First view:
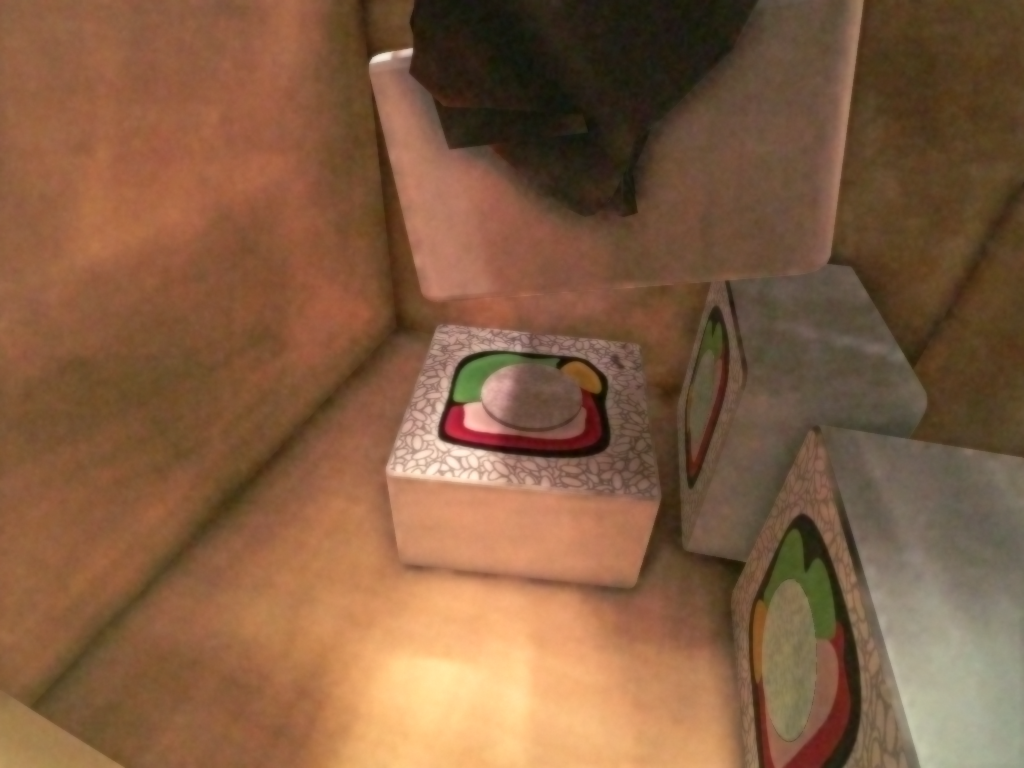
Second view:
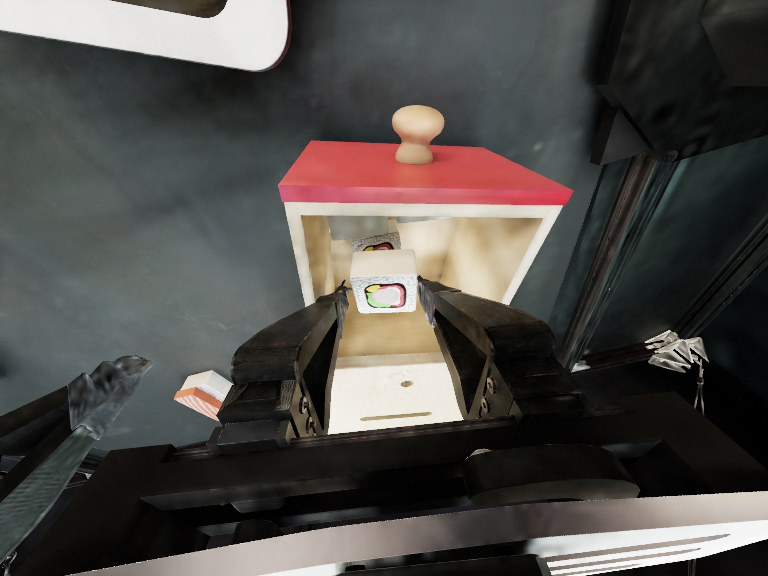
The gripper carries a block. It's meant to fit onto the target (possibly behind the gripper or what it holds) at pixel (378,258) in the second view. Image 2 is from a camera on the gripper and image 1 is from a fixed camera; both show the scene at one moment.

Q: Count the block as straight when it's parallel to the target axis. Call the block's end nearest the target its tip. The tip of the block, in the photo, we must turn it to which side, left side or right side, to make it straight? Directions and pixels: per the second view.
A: left
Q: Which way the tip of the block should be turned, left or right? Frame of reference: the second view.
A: It should be turned to the left.
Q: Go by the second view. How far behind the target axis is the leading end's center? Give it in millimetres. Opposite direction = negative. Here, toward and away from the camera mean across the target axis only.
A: -9.2
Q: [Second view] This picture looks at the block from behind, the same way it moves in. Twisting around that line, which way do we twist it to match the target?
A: Counterclockwise.
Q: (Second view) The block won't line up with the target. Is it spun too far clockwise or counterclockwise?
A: It's spun 6° too far clockwise.
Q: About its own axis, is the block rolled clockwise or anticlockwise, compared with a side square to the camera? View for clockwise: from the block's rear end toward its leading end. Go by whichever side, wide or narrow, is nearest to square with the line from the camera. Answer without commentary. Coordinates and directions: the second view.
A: anticlockwise
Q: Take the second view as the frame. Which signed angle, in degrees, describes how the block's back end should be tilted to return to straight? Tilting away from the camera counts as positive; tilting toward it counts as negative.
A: -12°
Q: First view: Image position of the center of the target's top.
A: (530, 392)
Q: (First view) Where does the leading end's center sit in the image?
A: (616, 240)
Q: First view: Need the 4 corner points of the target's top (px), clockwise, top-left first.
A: (436, 320), (639, 335), (664, 494), (382, 469)
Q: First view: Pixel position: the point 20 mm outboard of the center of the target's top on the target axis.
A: (538, 275)
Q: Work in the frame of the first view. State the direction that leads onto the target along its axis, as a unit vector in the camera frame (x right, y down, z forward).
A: [-0.03, 0.78, 0.62]
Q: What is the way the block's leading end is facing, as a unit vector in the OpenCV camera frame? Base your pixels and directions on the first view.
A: [0.16, 0.86, 0.48]
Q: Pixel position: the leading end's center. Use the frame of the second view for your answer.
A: (385, 269)
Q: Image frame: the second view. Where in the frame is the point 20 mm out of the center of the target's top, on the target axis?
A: (381, 274)
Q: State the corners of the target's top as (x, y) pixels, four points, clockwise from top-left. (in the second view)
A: (348, 243), (398, 232), (405, 271), (361, 281)
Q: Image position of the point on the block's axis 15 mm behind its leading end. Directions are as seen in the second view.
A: (385, 287)
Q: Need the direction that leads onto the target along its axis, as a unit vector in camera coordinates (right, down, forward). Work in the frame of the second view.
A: [-0.10, -0.65, 0.75]
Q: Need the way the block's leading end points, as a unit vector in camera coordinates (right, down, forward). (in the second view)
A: [0.00, -0.81, 0.59]
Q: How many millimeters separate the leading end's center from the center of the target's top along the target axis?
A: 27.3 mm
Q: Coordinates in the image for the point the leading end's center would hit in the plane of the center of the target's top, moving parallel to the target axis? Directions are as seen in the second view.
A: (381, 247)
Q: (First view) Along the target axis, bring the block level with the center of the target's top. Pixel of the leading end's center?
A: (589, 413)
